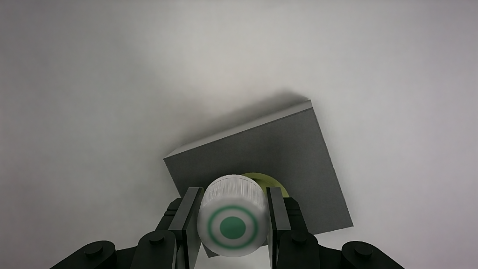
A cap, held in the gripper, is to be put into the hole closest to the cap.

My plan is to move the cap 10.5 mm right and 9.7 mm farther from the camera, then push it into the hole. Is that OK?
Not yet. Tilt the cap's rear end 10° left, pivoting on its leading end. Then make that move, and push it straight in.

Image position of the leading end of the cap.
(234, 203)

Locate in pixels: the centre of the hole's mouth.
(255, 205)

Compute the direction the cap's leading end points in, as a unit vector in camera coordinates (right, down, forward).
[0.02, -0.29, 0.96]

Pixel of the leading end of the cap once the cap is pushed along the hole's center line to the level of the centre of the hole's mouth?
(242, 183)
